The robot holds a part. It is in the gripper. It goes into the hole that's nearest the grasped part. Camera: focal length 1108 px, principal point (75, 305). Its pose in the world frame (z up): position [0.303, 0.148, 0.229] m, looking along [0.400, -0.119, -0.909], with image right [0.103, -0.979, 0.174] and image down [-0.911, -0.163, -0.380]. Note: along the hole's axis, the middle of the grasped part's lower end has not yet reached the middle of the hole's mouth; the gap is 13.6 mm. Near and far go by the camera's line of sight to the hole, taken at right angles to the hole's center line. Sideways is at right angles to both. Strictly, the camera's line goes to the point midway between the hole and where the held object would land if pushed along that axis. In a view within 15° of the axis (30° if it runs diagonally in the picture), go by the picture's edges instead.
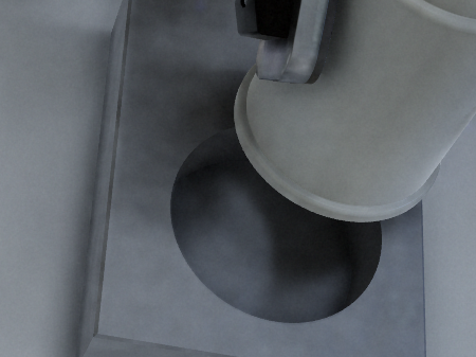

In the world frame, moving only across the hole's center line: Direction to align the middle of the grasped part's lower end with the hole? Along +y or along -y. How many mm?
+y, 8 mm
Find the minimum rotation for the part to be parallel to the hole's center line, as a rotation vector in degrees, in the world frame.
[0, -7, 0]
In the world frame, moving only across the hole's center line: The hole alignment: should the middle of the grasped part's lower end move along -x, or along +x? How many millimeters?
-x, 15 mm
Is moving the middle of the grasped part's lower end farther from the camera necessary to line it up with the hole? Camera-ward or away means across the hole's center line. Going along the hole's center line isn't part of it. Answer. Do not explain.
No
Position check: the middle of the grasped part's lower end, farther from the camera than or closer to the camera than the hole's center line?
Farther
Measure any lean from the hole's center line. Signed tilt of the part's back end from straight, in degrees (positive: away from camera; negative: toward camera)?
+6°
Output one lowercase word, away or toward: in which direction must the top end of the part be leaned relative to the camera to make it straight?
toward
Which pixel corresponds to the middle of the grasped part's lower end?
(335, 133)
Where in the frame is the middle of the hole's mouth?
(277, 219)
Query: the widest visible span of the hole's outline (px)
222 px
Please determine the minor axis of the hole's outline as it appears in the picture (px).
185 px
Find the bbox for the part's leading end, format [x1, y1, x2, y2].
[233, 51, 435, 222]
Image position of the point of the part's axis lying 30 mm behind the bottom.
(396, 35)
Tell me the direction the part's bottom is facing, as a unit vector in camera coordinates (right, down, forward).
[-0.19, 0.49, 0.85]
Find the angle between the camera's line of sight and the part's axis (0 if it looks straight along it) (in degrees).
45°
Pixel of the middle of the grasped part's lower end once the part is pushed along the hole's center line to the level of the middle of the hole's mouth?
(312, 165)
